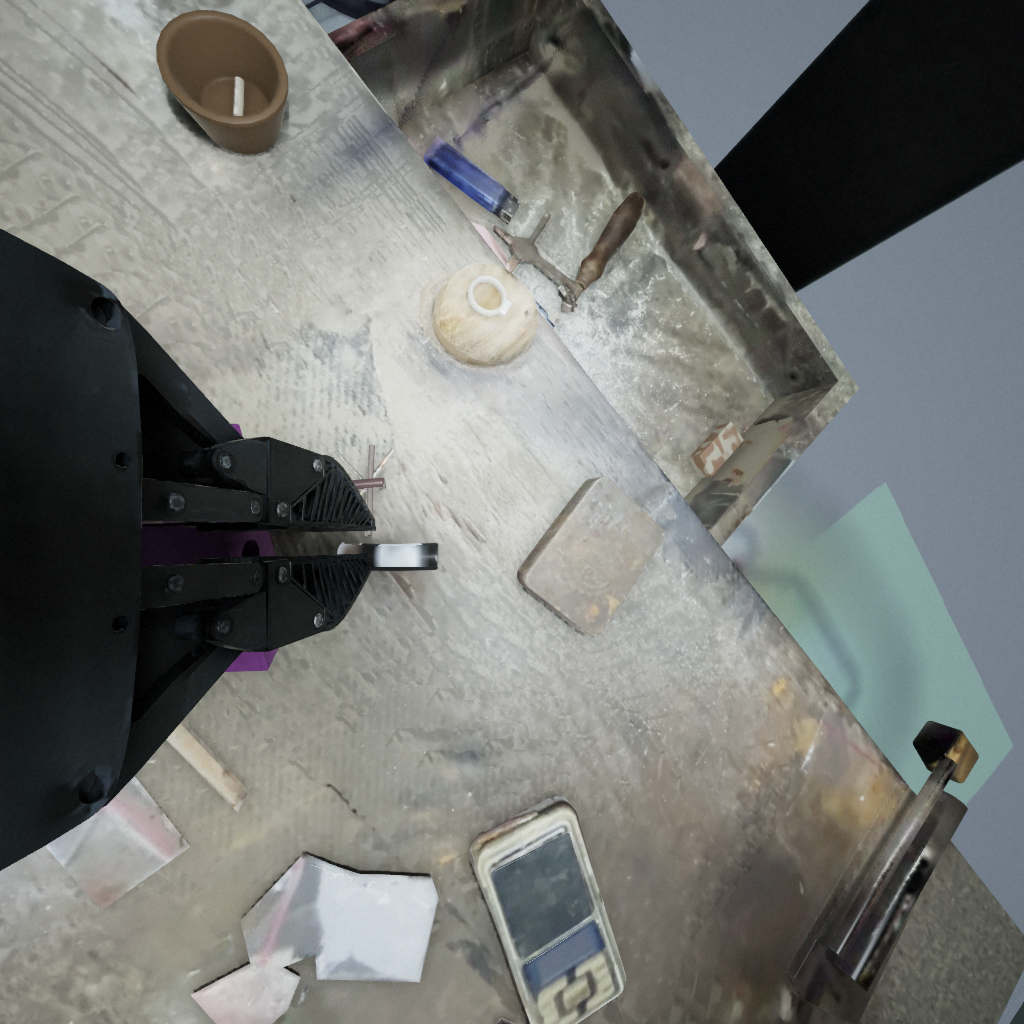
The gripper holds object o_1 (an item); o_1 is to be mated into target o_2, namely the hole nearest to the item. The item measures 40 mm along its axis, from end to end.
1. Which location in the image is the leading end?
(340, 556)
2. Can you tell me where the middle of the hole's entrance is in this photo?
(251, 556)
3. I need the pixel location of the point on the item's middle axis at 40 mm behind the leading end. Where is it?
(437, 556)
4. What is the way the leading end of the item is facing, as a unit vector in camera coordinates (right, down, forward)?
[-1.00, -0.01, -0.03]
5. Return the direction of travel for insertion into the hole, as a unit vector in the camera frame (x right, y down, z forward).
[-1.00, 0.00, -0.09]
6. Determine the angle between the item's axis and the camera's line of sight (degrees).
71 degrees
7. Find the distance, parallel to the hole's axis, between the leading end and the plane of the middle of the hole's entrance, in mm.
32.3 mm
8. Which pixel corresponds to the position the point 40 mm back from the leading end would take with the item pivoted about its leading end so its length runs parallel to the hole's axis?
(438, 555)
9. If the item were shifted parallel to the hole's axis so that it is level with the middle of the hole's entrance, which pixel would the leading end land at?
(257, 556)
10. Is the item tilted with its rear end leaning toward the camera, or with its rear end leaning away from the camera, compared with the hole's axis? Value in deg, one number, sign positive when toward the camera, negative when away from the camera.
3
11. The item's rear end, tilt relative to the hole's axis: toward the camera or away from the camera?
toward
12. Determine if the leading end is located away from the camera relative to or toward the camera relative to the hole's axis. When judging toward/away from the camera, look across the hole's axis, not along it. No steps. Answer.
away
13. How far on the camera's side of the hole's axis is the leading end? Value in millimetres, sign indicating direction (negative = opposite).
-6.0
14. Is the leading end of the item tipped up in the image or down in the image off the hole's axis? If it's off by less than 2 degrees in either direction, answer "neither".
neither
